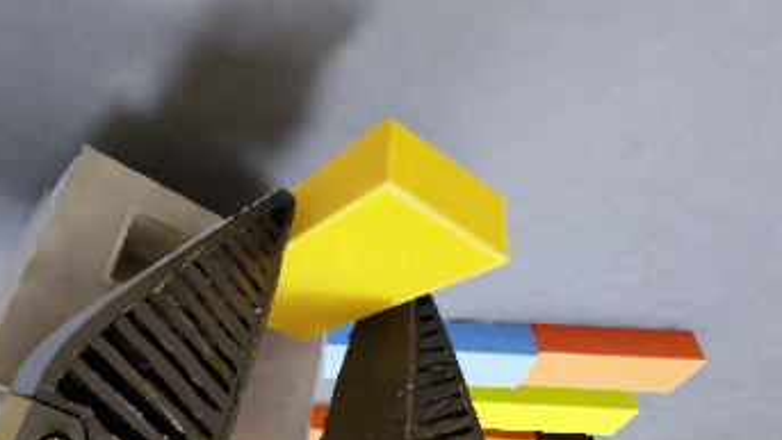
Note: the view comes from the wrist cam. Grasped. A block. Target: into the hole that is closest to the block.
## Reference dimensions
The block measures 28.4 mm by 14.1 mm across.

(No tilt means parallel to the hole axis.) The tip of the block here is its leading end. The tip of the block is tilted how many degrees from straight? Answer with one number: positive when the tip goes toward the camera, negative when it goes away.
+2°
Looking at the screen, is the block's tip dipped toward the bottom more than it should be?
Yes
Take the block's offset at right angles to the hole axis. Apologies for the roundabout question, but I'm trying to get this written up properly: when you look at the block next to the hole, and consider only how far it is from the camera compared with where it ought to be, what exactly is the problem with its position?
It's too far from the camera
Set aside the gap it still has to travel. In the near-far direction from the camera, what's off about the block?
It's too far from the camera.
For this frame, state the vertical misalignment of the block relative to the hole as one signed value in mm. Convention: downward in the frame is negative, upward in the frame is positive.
-13 mm
